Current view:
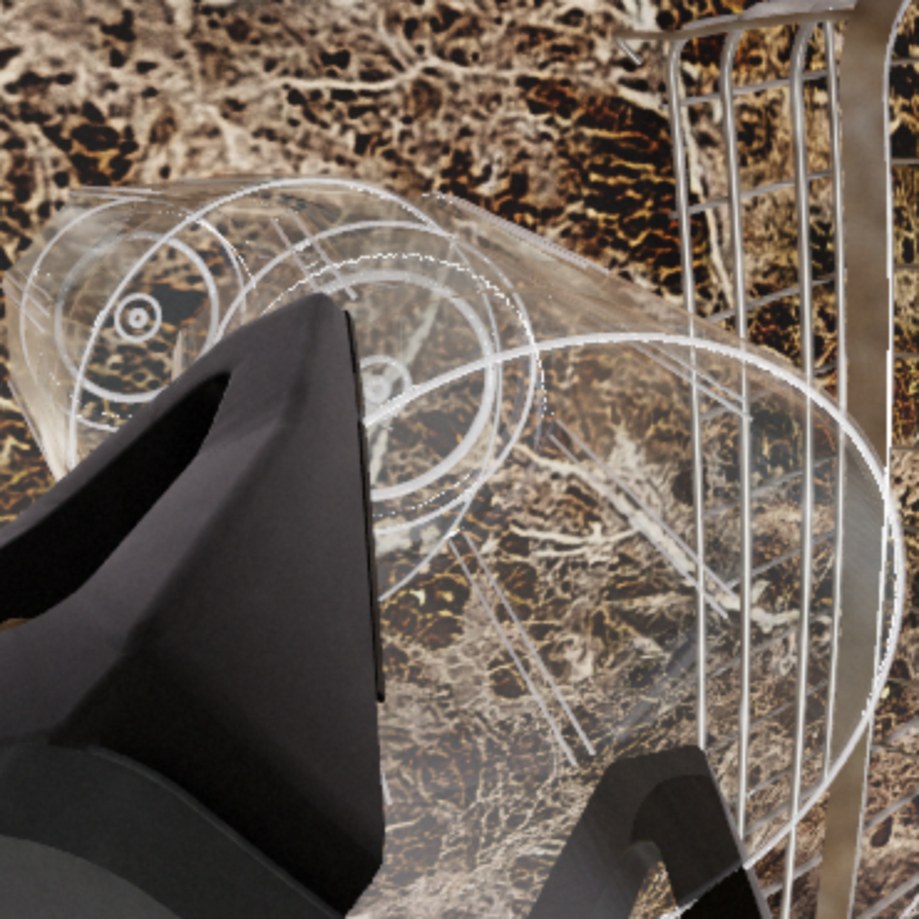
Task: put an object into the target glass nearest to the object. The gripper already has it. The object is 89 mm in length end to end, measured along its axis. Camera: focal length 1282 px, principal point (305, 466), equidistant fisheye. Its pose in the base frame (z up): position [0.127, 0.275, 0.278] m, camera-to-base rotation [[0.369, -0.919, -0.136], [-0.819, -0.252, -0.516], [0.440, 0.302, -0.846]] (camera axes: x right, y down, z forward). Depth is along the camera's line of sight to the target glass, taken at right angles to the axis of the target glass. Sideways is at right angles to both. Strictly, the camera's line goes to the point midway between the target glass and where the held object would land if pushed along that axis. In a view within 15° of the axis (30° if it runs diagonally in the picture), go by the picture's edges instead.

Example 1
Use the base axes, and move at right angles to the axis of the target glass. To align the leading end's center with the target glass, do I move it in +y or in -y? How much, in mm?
+y, 2.4 mm

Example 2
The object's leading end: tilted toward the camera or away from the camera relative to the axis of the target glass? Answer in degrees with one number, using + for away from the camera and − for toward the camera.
10

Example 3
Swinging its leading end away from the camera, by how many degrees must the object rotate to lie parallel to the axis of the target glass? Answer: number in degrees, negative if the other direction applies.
-10

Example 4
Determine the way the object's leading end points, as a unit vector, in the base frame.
[0.21, -0.20, -0.96]

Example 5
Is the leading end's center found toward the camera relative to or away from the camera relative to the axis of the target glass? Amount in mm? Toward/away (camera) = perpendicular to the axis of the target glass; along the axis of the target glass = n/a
away, 0.8 mm

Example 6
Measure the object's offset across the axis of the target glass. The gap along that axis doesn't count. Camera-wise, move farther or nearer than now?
Nearer

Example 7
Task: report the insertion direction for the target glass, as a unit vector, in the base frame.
[0.00, 0.00, -1.00]

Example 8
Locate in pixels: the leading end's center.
(374, 384)

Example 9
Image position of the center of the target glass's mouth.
(302, 419)

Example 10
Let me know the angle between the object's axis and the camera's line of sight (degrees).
26 degrees

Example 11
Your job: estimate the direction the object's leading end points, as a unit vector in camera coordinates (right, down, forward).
[-0.18, -0.43, 0.88]

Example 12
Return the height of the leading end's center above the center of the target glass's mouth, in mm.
13.3 mm

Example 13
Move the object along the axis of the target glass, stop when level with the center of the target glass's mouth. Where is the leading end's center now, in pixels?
(336, 365)
